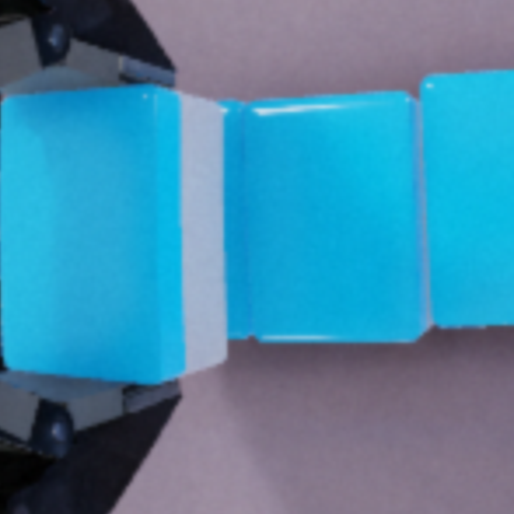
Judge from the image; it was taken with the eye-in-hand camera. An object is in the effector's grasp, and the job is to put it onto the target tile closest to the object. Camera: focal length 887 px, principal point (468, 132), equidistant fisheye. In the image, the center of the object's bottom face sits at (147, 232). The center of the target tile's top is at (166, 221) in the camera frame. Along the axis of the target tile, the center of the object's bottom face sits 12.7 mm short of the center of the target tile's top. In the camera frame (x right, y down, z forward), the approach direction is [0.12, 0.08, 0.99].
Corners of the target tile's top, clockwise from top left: (93, 108), (240, 98), (248, 341), (100, 336)
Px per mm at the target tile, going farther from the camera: 4.1
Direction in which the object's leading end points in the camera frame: [0.19, 0.09, 0.98]
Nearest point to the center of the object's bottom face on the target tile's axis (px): (138, 222)
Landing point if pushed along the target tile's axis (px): (174, 230)
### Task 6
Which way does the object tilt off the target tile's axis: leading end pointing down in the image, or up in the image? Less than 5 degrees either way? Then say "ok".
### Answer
ok
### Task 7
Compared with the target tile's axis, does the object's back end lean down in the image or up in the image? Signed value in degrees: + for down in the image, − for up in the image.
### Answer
-1
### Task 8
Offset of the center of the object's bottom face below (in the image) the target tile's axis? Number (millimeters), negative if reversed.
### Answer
+2.1
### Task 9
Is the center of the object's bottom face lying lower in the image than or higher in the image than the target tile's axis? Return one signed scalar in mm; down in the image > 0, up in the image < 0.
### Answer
+2.1
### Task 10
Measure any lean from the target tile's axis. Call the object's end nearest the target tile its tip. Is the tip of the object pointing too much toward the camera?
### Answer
Yes
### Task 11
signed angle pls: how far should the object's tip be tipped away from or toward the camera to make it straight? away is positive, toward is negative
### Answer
+4°
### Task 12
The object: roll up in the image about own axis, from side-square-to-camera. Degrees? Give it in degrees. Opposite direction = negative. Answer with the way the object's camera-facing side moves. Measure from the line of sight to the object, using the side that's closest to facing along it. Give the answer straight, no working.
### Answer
-1
